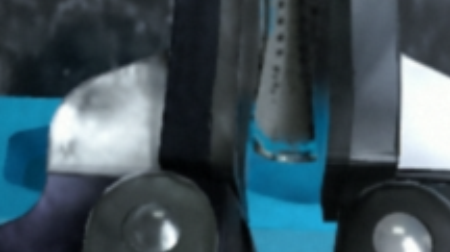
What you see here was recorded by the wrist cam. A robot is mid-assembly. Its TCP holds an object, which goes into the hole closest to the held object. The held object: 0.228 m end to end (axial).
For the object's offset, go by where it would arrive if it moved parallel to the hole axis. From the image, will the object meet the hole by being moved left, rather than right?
No

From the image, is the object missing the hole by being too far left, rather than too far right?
Yes

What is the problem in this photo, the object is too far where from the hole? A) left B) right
A

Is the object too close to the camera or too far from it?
Too close

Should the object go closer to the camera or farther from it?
Farther
